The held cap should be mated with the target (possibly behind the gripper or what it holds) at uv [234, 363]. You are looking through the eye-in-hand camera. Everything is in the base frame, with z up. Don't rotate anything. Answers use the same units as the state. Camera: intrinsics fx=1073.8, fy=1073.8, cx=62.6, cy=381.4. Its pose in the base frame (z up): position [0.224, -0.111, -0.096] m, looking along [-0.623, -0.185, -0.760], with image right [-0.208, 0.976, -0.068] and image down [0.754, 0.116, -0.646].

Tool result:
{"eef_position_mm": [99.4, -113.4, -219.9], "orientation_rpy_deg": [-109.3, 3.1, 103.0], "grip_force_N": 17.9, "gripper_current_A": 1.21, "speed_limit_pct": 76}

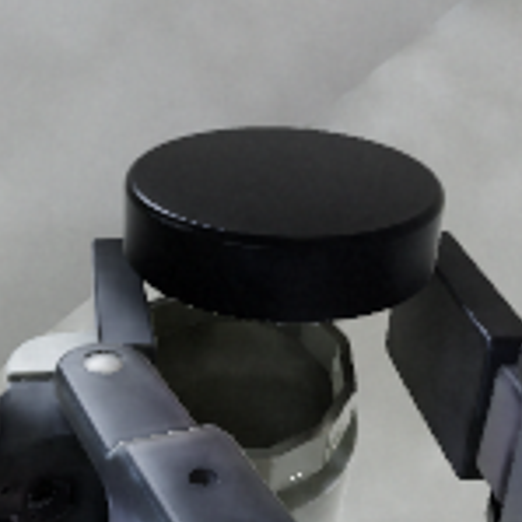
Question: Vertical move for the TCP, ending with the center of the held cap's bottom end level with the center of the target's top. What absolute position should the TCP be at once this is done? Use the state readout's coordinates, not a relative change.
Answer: [99.4, -113.4, -241.2]
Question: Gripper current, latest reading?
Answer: 1.21 A
